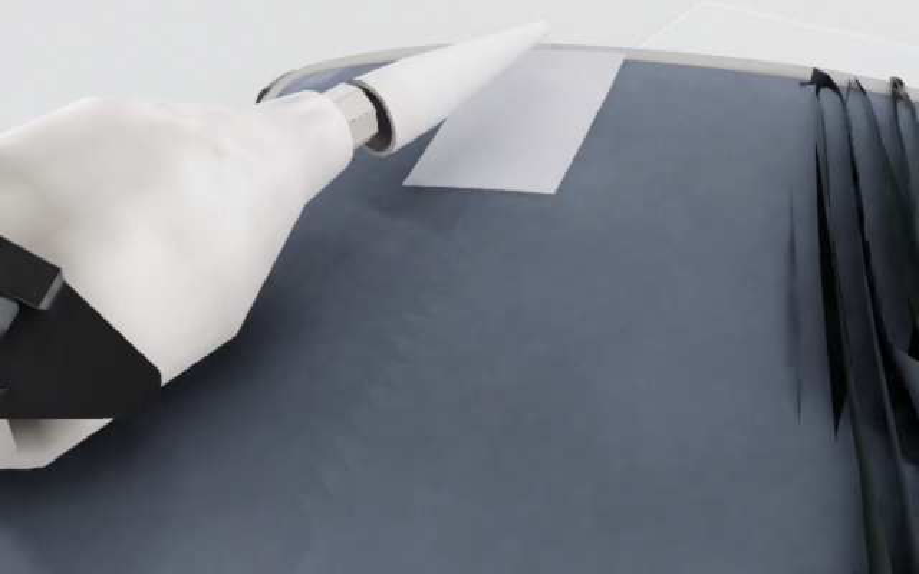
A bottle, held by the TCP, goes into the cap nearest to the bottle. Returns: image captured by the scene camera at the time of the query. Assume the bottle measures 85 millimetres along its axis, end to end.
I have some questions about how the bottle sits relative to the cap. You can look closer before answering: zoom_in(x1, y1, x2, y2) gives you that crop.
zoom_in(100, 0, 430, 330)
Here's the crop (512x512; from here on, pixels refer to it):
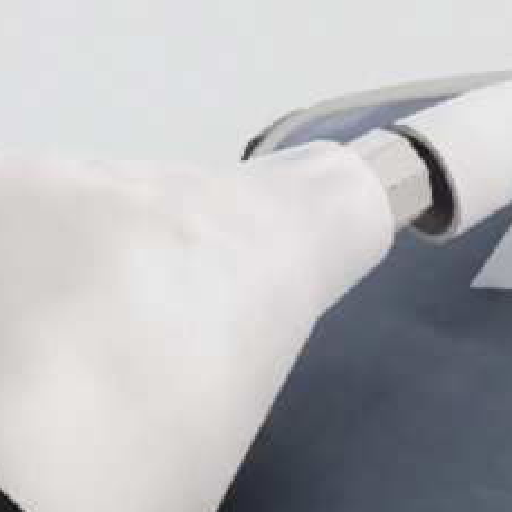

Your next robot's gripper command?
Tilt the bottle's tail end 6 degrees further from the camera, pivoting on its leading end. Shift the bottle 2 mm toward the bottom of the picture and 1 mm nearer to the camera. Then push it straight in.

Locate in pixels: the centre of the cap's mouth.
(416, 184)

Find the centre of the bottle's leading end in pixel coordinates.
(396, 174)

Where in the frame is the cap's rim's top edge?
(390, 134)

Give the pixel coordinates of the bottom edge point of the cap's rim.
(441, 234)

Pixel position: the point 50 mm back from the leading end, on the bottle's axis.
(57, 363)

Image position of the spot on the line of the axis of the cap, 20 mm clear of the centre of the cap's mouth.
(285, 251)

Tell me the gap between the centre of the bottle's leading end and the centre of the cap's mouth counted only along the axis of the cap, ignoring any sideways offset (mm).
1 mm

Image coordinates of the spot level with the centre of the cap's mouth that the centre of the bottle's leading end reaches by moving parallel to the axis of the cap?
(405, 170)

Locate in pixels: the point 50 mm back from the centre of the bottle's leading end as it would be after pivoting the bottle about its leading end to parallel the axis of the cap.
(31, 357)
